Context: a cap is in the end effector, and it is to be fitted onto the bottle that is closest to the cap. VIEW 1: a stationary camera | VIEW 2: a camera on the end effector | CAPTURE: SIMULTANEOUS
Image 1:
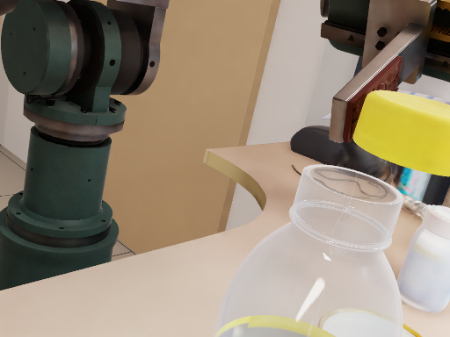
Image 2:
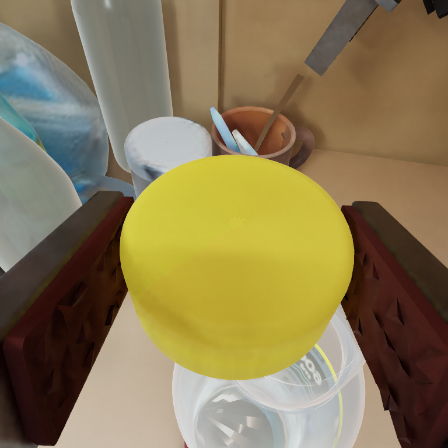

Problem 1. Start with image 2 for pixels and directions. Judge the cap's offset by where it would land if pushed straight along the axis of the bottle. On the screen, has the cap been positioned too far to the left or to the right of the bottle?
It has been positioned too far to the left.

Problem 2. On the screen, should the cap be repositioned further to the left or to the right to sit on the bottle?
It should be repositioned further to the right.

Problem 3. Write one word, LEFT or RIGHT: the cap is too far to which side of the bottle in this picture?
LEFT
